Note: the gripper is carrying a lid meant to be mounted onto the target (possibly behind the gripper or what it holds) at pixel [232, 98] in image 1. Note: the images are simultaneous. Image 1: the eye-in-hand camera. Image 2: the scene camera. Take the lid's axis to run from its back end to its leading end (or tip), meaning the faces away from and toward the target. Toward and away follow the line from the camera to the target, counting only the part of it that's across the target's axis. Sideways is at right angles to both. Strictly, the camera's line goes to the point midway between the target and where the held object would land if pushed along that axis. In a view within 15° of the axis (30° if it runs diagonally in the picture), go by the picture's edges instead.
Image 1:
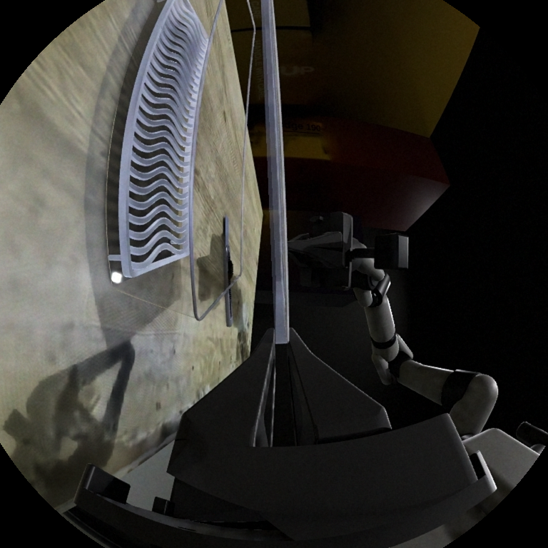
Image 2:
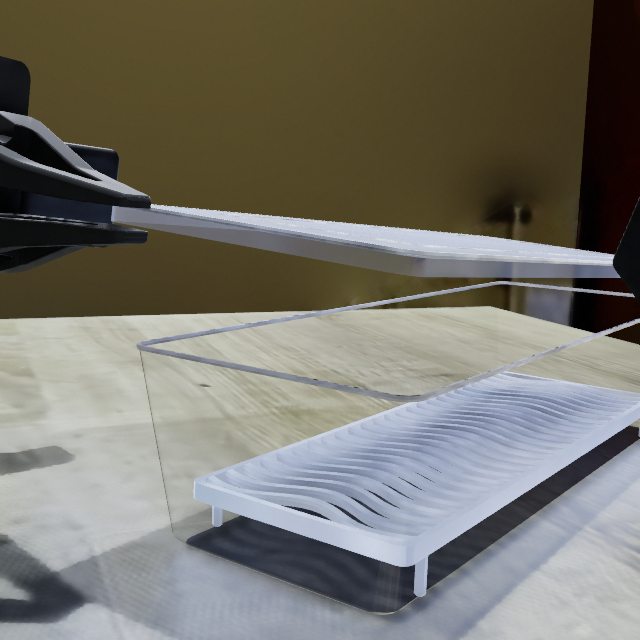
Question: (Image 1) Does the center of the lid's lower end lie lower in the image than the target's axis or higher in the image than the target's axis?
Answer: Higher

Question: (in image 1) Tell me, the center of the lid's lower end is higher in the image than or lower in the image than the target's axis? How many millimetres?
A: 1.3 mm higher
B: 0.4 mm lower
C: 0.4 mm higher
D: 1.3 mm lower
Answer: A

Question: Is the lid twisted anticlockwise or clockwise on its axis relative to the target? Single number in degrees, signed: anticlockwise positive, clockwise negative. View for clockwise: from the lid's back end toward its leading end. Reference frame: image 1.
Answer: +1

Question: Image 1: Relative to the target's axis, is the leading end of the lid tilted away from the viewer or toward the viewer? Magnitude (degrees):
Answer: Toward, 6°

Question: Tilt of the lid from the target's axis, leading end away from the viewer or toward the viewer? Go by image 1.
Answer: Toward

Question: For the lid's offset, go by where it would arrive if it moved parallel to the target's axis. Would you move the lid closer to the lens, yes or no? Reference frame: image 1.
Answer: No

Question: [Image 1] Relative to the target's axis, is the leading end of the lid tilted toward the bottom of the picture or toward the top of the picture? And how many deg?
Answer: Down, 1°
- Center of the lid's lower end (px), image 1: (267, 94)
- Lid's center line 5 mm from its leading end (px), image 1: (274, 93)
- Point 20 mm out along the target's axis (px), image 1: (261, 96)
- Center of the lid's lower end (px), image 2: (467, 256)
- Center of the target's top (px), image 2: (474, 317)
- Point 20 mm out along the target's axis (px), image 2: (477, 268)
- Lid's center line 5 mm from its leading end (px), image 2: (469, 243)
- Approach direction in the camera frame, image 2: [-0.03, 0.99, 0.16]
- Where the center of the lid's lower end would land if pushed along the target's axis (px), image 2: (463, 316)
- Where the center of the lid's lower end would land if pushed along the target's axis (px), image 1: (230, 96)
